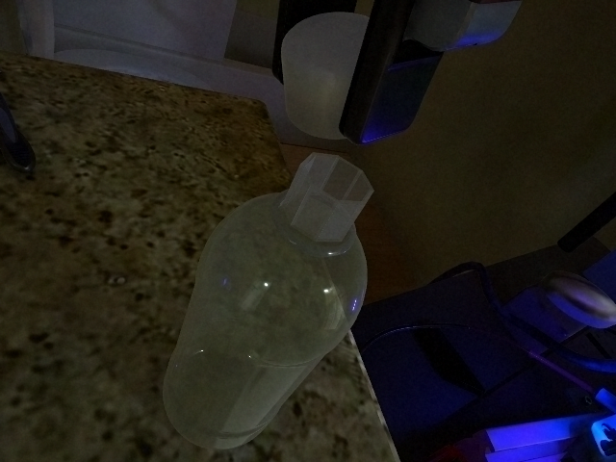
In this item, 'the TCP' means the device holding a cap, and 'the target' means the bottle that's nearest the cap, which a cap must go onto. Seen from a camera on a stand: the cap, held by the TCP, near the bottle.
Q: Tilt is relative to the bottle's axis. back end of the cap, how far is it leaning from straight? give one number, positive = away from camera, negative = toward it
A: -18°
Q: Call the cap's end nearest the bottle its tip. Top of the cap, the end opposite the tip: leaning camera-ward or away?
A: Camera-ward
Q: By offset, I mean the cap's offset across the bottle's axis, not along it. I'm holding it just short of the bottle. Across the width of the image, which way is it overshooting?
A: To the left.
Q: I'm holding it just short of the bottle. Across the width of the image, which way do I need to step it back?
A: To the right.
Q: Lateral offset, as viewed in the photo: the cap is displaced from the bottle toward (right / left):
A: Left
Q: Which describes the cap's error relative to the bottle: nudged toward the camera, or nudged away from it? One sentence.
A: It's nudged away from the camera.
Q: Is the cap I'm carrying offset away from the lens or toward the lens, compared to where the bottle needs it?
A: It's offset away from the lens.
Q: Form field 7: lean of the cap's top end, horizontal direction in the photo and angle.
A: Left, 19°
